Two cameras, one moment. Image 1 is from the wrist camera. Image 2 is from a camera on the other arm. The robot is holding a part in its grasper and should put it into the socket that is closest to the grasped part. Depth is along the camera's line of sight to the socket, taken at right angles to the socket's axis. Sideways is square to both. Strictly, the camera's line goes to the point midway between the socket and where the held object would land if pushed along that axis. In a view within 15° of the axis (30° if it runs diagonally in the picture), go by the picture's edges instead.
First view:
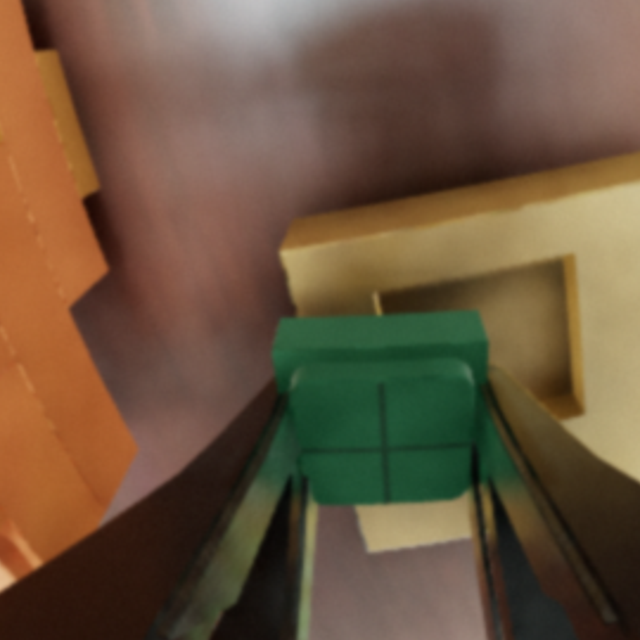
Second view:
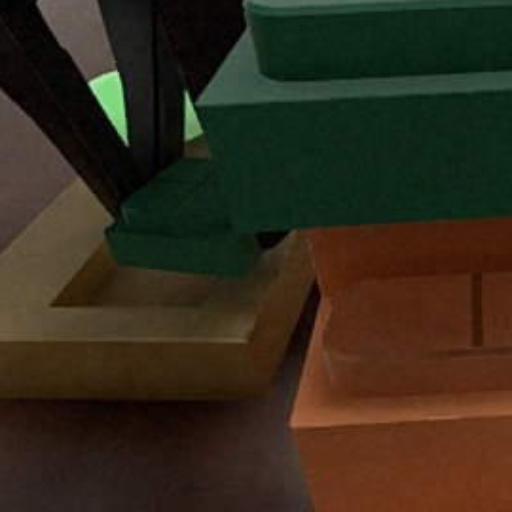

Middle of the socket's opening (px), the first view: x=488, y=361
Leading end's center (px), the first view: x=383, y=393
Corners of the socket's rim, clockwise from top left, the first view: x=372, y=293, x=574, y=252, x=584, y=414, x=408, y=452
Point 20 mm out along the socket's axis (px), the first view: x=509, y=423
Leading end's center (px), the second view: x=214, y=235
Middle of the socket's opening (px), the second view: x=157, y=259
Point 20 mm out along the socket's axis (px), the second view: x=132, y=193
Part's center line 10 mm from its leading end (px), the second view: x=204, y=198
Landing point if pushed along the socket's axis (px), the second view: x=225, y=270
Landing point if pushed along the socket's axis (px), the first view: x=382, y=361

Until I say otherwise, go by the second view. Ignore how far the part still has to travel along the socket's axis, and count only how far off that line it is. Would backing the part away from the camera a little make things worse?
No

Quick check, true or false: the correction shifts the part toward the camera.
False

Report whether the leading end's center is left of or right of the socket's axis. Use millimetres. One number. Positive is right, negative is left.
14.0

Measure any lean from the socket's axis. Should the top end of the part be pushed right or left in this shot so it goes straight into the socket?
Left.

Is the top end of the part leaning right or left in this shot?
Right.

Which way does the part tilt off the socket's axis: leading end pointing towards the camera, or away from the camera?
Towards

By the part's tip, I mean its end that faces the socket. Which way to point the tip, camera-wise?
Away from the camera.

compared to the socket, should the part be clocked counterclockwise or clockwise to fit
counterclockwise

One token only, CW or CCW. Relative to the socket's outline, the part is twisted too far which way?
CW
